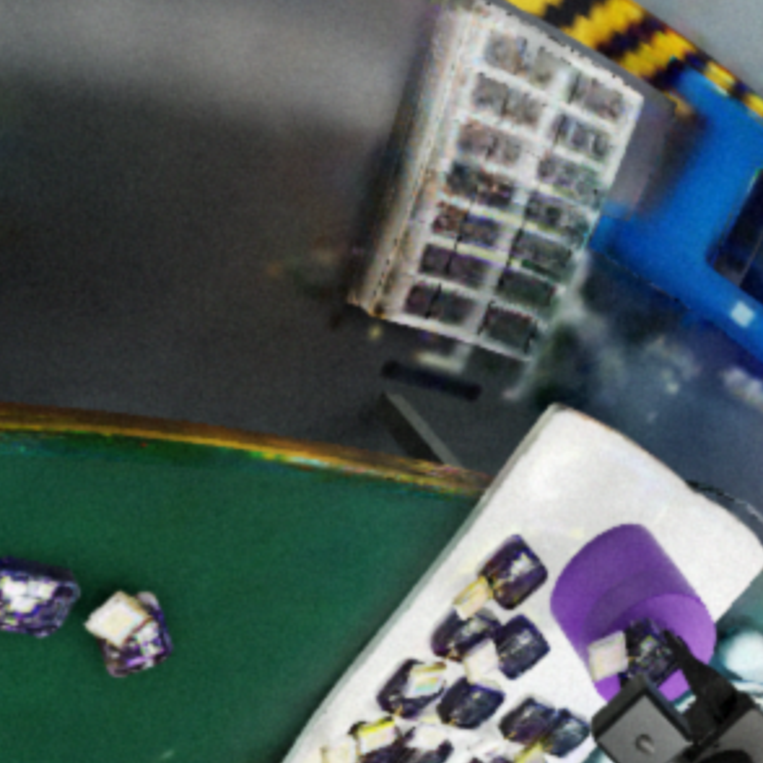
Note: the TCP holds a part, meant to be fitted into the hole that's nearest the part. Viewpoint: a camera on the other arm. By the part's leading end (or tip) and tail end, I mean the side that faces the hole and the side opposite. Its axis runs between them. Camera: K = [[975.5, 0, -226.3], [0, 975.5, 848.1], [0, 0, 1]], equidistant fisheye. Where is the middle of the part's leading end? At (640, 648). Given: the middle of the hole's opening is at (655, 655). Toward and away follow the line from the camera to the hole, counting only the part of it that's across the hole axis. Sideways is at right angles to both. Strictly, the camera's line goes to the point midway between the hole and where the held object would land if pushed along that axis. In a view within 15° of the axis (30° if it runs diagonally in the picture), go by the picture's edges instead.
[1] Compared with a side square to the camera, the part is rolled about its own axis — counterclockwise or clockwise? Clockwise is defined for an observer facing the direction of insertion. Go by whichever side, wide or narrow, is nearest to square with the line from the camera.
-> Counterclockwise

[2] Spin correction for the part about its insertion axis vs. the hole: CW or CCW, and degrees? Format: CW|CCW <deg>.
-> CW 4

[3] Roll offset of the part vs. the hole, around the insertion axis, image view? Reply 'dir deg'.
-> ccw 4

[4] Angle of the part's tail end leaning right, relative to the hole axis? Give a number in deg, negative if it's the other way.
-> 1

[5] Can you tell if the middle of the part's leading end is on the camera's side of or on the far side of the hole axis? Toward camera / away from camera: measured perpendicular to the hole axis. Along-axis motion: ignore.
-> Camera's side

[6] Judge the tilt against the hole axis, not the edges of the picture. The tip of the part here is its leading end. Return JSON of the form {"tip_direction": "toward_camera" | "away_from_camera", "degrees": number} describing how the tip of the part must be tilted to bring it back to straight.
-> {"tip_direction": "away_from_camera", "degrees": 5}
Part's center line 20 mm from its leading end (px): (653, 671)
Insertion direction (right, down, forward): [0.21, -0.78, 0.60]
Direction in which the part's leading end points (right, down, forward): [0.13, -0.80, 0.59]
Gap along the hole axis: 2.1 mm
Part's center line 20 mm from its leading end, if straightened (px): (652, 669)
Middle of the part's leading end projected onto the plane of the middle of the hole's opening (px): (639, 645)
